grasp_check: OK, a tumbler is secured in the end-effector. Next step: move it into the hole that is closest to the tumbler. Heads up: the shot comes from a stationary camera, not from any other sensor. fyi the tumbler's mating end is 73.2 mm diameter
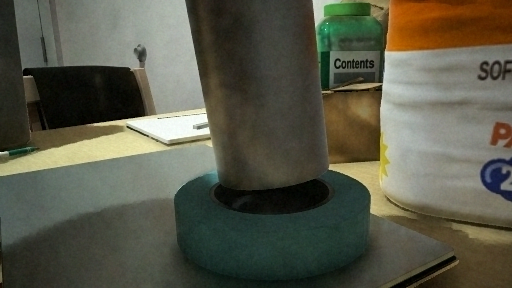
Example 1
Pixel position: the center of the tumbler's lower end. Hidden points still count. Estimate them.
[274, 174]

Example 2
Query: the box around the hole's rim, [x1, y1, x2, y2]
[213, 172, 329, 212]

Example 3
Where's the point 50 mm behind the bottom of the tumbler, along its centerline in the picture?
[263, 98]

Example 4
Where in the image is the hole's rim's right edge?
[328, 189]

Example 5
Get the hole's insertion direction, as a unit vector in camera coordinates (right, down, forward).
[0.03, 0.97, 0.23]

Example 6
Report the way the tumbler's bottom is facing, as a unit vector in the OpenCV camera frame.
[0.15, 0.98, 0.15]

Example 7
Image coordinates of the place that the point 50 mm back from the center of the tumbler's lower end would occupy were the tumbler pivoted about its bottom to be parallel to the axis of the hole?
[272, 98]

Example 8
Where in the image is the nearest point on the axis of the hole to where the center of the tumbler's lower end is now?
[271, 176]

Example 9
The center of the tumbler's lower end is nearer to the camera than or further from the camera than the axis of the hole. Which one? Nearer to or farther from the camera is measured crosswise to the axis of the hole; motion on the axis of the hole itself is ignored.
further

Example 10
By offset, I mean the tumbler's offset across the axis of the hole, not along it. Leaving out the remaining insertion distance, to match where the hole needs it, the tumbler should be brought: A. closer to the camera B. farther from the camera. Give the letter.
A

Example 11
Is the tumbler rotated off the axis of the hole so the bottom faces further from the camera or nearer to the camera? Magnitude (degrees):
nearer, 4°

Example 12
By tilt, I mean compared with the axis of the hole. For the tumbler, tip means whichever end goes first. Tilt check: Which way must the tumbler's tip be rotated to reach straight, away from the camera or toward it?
The tip must be rotated 4° away from the camera.

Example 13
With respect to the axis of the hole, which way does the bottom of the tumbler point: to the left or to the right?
right

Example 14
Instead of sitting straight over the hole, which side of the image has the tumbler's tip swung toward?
Right

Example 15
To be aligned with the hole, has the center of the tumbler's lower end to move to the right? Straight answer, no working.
no

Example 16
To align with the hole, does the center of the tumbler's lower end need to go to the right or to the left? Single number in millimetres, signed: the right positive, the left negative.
-1.9
